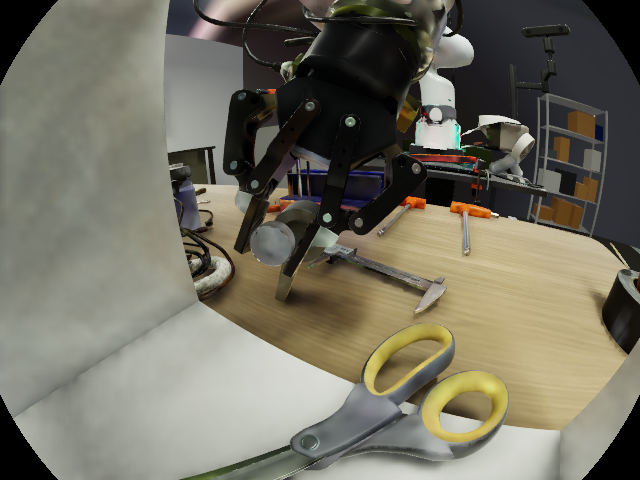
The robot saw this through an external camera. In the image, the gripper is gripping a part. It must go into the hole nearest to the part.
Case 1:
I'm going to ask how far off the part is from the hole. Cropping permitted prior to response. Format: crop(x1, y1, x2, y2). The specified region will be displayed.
crop(210, 180, 330, 300)
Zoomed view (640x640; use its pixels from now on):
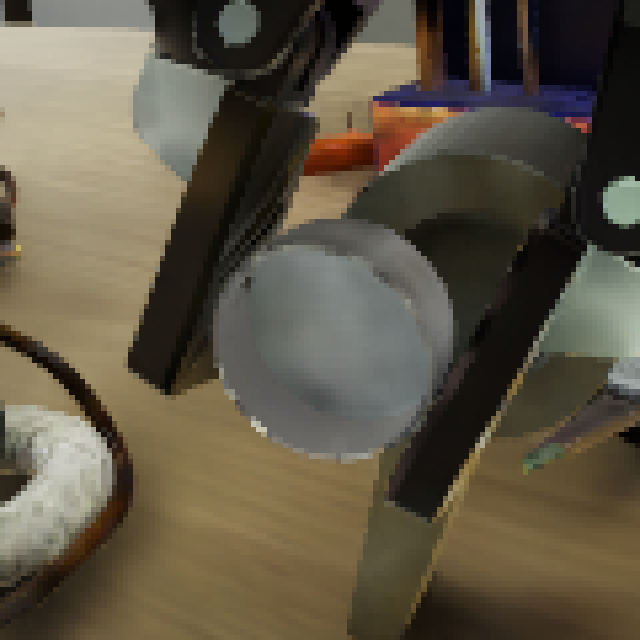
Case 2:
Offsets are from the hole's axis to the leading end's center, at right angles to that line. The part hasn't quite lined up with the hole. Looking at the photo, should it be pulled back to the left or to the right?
It should be pulled back to the right.
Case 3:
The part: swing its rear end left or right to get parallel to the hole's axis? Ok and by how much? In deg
0°
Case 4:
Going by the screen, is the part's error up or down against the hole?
The error is up on the screen.
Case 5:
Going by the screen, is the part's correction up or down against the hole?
The correction is down on the screen.
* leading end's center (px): [351, 319]
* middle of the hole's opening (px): [470, 303]
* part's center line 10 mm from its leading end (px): [323, 351]
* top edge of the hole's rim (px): [467, 212]
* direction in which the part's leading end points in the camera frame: [0.16, -0.38, 0.91]
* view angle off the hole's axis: 27°
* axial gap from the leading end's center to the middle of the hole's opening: 0.034 m
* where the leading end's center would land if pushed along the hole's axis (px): [426, 229]
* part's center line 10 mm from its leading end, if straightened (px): [323, 352]
